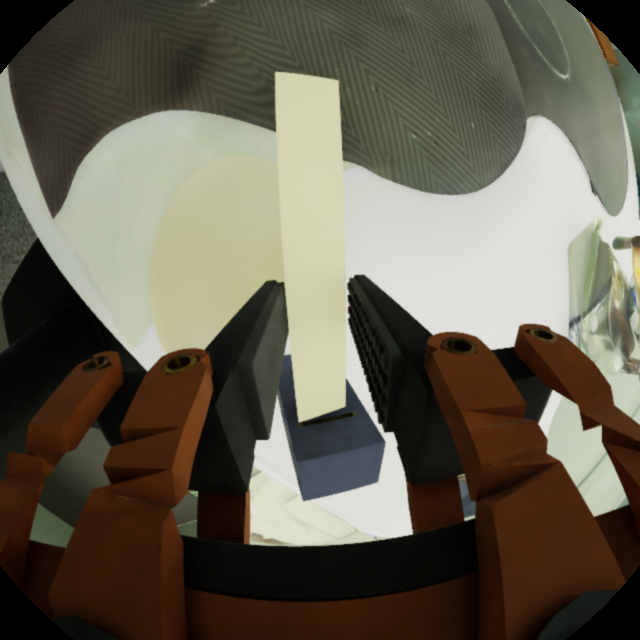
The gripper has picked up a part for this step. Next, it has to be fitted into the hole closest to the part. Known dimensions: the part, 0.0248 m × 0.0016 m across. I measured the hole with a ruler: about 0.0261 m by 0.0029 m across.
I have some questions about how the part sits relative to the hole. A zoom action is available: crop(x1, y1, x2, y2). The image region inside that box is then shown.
crop(190, 250, 420, 480)
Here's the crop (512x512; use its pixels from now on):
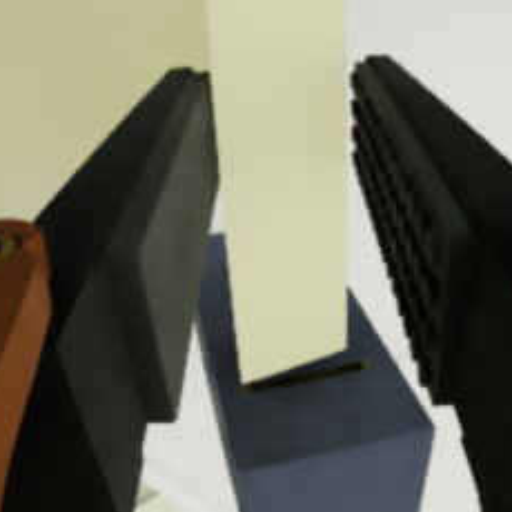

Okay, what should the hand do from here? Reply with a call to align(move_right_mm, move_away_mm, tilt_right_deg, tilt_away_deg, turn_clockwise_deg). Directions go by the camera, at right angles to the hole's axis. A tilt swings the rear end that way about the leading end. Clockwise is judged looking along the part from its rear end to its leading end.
align(2.6, -0.3, 0, 0, 11)

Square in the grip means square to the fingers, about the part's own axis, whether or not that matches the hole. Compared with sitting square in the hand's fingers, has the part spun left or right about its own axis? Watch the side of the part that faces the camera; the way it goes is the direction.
Right

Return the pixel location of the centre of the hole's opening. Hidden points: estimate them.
(306, 377)

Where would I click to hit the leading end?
(294, 365)

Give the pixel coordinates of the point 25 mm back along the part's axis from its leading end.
(290, 271)

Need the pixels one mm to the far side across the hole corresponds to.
3.0

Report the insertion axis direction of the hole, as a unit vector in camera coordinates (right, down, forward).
[0.03, 0.92, 0.39]

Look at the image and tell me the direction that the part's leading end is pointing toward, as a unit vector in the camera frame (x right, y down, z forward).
[0.04, 0.92, 0.38]

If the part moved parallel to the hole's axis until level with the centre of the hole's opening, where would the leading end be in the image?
(295, 376)

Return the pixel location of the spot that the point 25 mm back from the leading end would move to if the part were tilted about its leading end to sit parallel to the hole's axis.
(291, 271)
